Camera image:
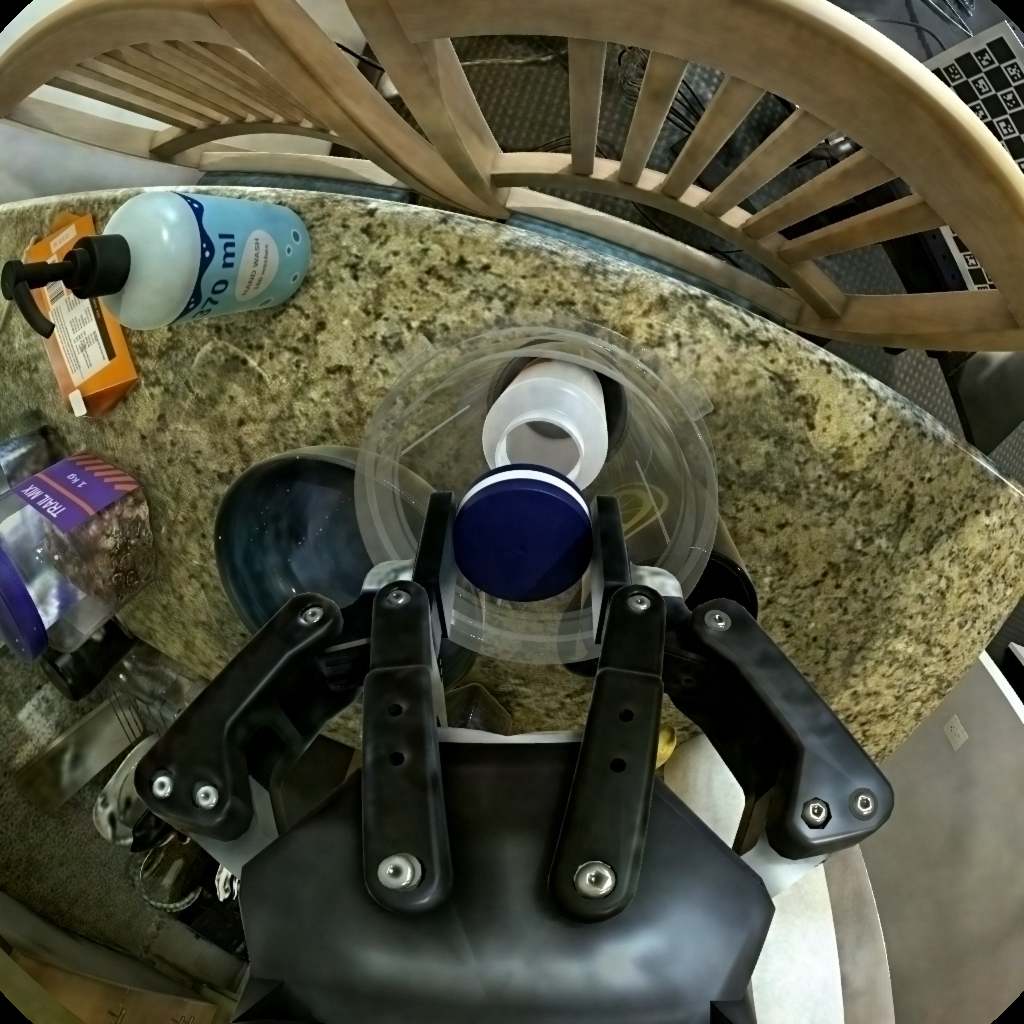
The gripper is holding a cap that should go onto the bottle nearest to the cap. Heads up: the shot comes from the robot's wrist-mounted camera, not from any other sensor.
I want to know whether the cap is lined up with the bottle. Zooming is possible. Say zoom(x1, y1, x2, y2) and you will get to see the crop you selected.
zoom(400, 360, 690, 650)
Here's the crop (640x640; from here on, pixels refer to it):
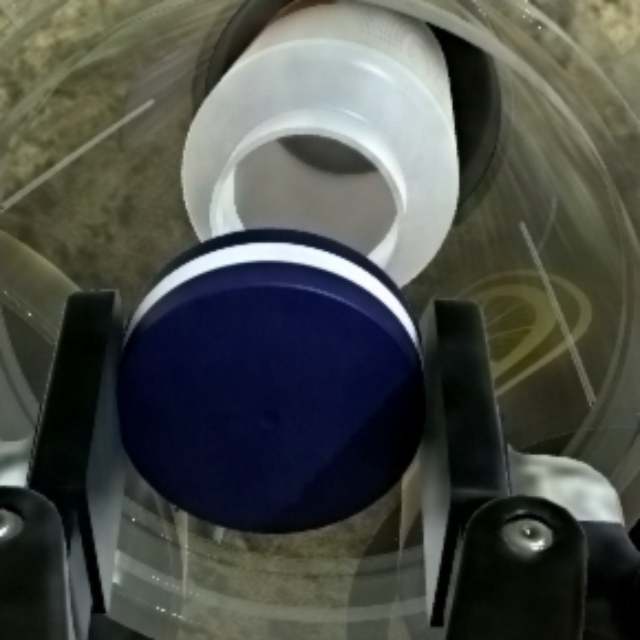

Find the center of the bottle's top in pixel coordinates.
(306, 222)

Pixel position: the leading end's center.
(272, 360)

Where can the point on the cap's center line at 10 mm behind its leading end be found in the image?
(270, 404)

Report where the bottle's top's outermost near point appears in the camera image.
(333, 130)

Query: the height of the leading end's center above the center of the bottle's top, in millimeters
34.4

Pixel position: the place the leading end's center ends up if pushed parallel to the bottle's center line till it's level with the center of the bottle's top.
(300, 264)

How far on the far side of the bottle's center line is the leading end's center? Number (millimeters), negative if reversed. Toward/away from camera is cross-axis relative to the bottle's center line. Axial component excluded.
7.4

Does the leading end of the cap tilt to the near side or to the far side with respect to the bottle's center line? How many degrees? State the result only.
4° to the near side

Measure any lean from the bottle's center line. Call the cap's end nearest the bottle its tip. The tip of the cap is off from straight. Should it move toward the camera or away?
away

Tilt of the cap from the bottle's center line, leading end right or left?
Left

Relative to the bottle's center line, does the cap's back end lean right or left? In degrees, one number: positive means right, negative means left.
7
